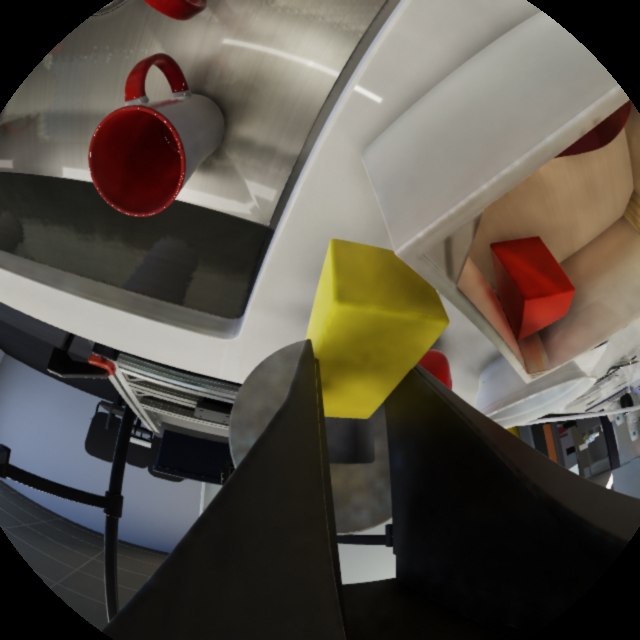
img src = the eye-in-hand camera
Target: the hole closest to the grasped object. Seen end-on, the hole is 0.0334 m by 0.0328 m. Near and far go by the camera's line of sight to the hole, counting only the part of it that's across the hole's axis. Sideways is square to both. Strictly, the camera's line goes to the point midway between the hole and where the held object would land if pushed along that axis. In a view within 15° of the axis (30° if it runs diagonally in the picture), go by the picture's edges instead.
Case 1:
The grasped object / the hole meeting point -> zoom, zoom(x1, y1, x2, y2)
zoom(180, 150, 530, 500)
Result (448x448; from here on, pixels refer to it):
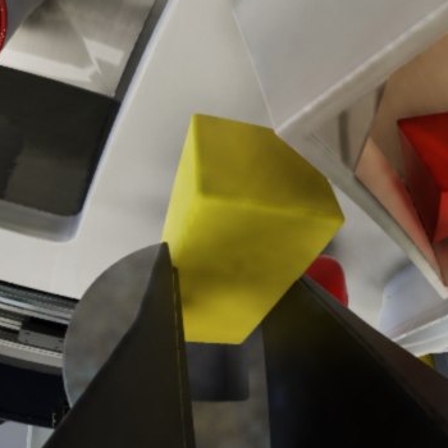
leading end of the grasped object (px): [196, 302]
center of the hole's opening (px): [202, 356]
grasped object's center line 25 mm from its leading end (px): [217, 259]
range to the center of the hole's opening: 12.2 cm
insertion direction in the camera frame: [-0.13, 0.59, 0.80]
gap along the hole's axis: 14 mm
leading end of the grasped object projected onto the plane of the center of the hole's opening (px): [190, 316]
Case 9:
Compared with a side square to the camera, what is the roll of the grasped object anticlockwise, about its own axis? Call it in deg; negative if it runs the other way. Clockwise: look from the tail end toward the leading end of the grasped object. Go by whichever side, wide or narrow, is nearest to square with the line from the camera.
24
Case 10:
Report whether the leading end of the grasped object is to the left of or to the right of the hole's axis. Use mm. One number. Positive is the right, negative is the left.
-12
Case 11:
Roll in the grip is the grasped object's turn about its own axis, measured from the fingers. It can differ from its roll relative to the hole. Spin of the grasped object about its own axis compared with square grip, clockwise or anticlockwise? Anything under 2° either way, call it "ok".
ok
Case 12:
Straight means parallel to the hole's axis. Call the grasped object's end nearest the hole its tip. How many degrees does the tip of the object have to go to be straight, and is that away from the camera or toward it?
7°, away from the camera
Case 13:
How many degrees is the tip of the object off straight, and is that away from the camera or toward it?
7°, toward the camera
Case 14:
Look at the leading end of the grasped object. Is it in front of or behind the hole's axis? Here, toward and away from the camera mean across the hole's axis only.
behind
